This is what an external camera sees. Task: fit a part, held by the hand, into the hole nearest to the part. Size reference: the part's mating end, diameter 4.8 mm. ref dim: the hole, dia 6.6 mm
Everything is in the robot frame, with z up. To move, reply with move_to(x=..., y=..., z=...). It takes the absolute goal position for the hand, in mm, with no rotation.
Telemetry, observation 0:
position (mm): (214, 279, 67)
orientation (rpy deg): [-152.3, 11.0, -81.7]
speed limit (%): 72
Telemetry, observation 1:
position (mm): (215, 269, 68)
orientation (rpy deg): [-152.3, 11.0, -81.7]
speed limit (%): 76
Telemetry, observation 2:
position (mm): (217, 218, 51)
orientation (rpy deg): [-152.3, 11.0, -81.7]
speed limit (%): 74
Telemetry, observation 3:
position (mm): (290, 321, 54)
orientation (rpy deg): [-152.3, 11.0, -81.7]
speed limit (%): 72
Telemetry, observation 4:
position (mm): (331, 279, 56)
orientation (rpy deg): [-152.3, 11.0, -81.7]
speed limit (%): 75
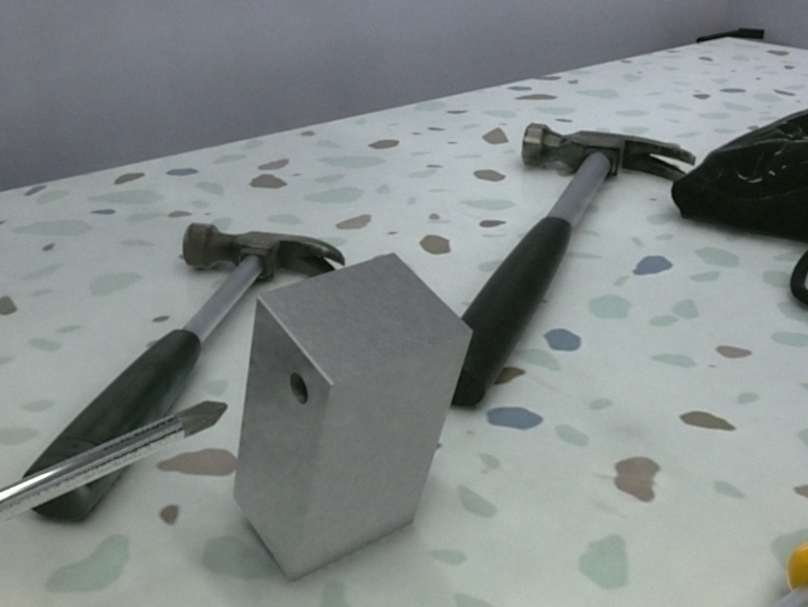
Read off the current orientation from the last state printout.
[-152.3, 11.0, -81.7]
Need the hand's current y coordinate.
279
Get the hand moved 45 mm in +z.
move_to(x=331, y=279, z=101)
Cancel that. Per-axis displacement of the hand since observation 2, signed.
(114, 61, 5)
